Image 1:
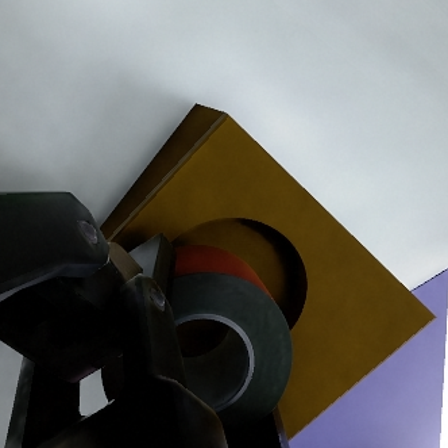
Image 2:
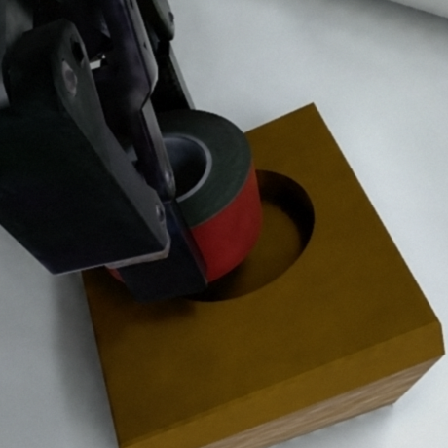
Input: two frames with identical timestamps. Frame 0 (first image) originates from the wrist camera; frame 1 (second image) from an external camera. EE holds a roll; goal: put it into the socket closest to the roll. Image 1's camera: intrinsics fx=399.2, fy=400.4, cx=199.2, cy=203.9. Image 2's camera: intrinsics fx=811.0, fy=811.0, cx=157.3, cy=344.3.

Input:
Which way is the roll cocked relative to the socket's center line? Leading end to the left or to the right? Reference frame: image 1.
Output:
left
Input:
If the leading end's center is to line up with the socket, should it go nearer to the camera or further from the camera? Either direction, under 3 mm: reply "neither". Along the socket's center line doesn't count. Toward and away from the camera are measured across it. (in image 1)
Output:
nearer
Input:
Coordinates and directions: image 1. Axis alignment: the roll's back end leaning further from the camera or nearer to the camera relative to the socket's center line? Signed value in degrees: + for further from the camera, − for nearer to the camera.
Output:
-4
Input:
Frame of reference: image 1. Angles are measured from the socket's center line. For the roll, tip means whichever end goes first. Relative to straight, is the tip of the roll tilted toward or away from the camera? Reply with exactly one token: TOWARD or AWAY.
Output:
AWAY
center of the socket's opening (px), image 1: (228, 293)
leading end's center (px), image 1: (191, 320)
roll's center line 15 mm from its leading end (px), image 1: (196, 344)
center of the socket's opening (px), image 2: (228, 232)
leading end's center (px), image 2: (178, 227)
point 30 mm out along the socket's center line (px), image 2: (198, 163)
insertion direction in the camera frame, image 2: [0.34, 0.54, 0.77]
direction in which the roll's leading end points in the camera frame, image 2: [0.21, 0.56, 0.80]
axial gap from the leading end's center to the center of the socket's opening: 5.6 mm
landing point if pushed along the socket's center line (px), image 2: (184, 239)
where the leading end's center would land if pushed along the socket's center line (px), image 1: (191, 311)
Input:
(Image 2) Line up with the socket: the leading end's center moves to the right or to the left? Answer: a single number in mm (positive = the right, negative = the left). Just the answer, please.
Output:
13.3
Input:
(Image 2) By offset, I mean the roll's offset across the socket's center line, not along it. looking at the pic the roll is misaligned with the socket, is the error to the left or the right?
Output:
to the left
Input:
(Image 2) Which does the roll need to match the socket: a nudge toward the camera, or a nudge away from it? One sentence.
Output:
It needs a nudge toward the camera.
